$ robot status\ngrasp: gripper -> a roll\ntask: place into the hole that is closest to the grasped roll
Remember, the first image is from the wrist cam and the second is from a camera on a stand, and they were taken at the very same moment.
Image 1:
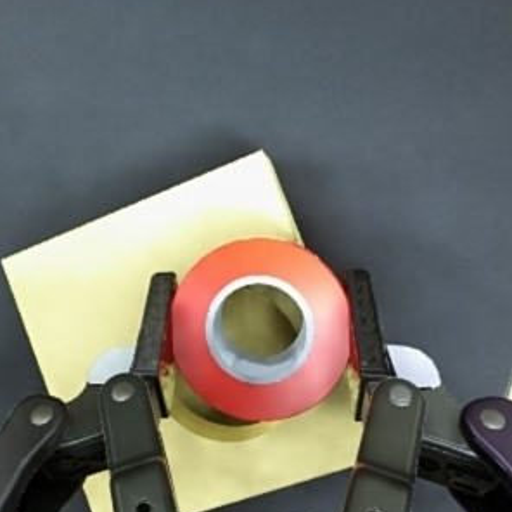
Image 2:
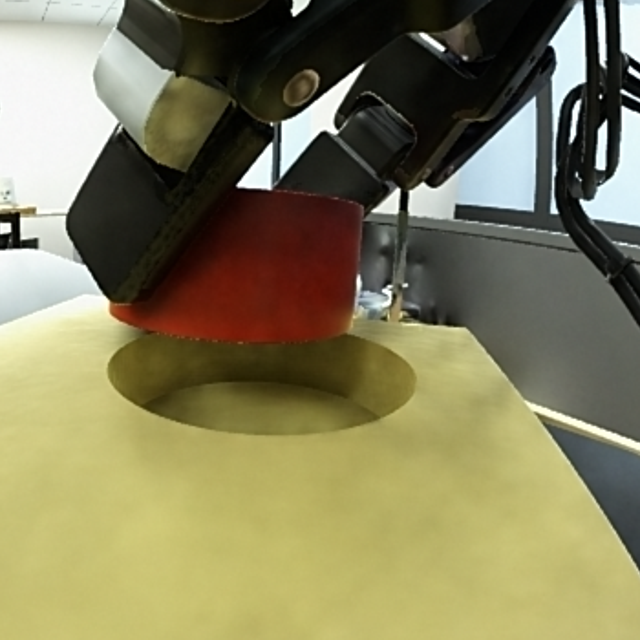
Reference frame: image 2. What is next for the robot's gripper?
Tilt the roll's rear end 2° to the left and 3° toward the viewer, pivoting on its leading end. Shift the roll 6.4 mm to the right and 20.3 mm toward the viewer. Then slide it straight in.

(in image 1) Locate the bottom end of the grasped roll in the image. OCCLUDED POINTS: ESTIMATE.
[262, 315]

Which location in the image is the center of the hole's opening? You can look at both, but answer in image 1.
[224, 363]

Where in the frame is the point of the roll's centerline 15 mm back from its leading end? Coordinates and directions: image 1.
[260, 323]

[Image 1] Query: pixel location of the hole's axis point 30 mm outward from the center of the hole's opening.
[206, 389]

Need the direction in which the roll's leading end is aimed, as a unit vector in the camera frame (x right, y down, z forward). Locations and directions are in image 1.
[0.13, -0.01, 0.99]

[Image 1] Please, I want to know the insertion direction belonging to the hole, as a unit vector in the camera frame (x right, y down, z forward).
[0.19, -0.01, 0.98]

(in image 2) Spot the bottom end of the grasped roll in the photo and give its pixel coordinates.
[230, 312]

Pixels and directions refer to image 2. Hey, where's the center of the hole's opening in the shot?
[262, 360]

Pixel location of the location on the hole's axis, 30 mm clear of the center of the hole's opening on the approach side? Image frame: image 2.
[269, 182]

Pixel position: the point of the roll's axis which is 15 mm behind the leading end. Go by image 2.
[235, 241]

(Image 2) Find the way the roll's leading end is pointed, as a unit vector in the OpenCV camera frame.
[-0.07, 0.98, 0.18]

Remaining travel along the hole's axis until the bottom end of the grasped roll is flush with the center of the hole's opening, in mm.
3.4 mm

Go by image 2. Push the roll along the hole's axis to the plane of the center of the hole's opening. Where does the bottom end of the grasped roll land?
[230, 327]

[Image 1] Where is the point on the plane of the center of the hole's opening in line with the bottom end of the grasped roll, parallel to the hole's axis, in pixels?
[263, 313]

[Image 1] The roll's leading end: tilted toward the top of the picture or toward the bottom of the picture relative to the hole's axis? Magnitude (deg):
0°
